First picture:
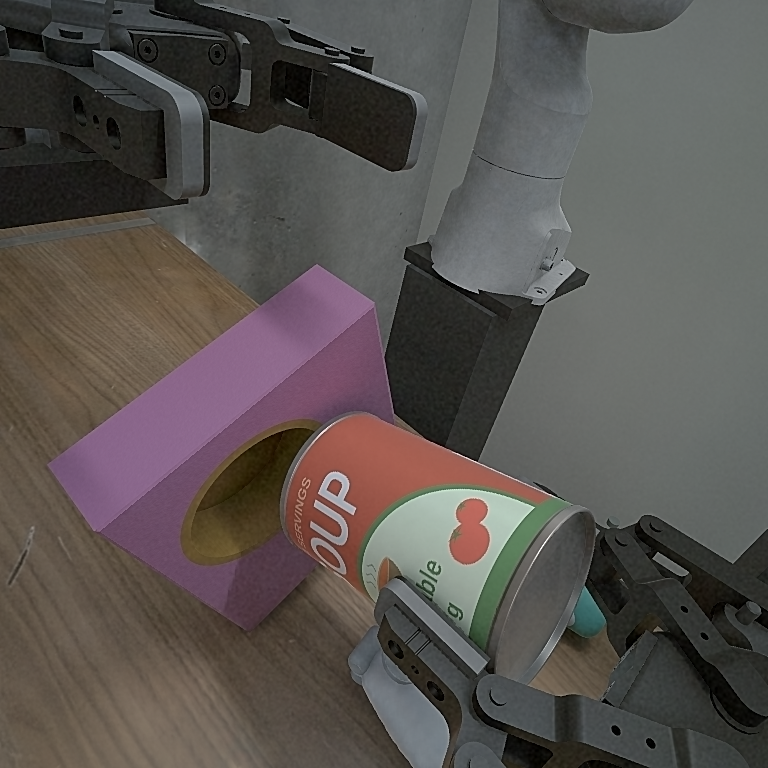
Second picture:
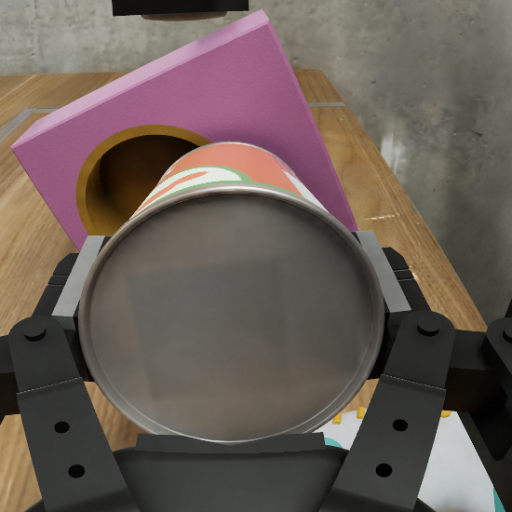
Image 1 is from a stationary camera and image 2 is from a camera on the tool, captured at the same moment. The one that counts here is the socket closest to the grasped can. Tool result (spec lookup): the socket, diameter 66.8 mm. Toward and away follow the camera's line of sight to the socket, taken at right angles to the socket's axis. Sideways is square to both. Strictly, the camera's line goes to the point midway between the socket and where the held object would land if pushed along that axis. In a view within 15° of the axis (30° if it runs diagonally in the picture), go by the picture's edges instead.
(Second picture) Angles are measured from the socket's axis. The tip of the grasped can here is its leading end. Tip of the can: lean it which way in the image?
Left
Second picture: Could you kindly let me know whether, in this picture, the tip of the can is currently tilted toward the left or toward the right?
The tip is tilted toward the right.
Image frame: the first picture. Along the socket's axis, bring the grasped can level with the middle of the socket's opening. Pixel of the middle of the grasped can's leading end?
[318, 462]
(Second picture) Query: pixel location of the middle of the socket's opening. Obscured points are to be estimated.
[159, 205]
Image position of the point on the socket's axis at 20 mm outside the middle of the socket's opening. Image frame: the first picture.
[293, 524]
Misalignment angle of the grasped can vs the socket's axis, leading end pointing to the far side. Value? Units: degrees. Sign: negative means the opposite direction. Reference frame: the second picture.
17
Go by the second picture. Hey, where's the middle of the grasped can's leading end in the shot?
[229, 221]
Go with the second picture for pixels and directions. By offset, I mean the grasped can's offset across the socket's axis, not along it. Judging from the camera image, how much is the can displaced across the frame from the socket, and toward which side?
29.9 mm toward the right
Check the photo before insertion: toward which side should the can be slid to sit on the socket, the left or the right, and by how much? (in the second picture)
The left, 29.9 mm
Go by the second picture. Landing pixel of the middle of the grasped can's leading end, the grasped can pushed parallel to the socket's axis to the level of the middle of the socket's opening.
[228, 204]
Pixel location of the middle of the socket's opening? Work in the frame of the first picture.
[263, 493]
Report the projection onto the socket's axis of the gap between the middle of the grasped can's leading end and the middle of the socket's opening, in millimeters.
14.4 mm
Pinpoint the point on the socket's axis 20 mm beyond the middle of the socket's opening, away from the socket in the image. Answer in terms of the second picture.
[153, 230]
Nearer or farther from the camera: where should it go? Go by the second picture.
farther
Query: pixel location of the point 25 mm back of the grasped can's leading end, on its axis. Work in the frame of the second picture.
[229, 238]
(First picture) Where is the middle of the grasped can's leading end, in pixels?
[339, 481]
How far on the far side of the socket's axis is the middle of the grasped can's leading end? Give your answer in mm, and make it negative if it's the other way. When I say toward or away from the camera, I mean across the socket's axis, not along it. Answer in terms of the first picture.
15.8
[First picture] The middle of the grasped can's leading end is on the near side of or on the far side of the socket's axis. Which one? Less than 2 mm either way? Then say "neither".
far side
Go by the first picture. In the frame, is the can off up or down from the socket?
up
